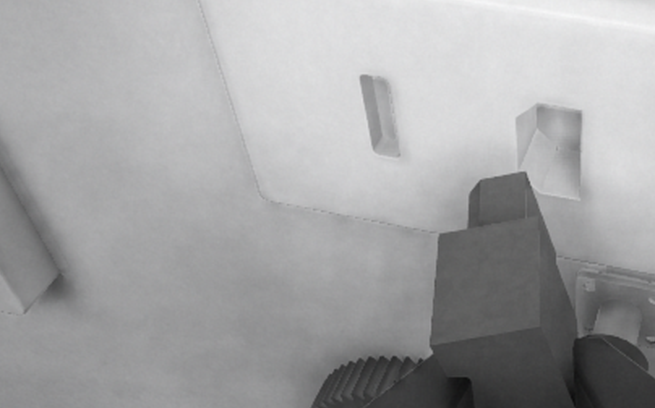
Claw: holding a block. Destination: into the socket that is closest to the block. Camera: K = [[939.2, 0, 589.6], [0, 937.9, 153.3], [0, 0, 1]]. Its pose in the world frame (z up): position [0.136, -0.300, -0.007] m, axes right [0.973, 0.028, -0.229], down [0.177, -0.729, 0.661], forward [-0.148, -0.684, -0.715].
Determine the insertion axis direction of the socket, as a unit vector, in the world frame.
[0.00, 0.00, -1.00]

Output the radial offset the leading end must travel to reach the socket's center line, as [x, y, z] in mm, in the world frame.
[-0.1, -6.2, 0.0]

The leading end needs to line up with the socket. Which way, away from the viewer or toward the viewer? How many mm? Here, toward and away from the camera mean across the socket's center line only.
6 mm away

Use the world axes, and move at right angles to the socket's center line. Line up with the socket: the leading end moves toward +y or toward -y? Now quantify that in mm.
6 mm -y

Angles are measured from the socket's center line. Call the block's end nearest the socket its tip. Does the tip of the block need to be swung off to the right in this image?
Yes.

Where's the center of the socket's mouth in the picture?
(550, 153)

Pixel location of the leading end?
(512, 219)

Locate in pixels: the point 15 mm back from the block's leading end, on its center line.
(511, 310)

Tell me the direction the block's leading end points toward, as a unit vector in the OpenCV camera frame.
[-0.06, -0.69, 0.72]

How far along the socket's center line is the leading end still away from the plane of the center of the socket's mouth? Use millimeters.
20 mm

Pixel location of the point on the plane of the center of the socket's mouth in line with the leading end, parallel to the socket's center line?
(551, 122)

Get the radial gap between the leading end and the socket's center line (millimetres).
6
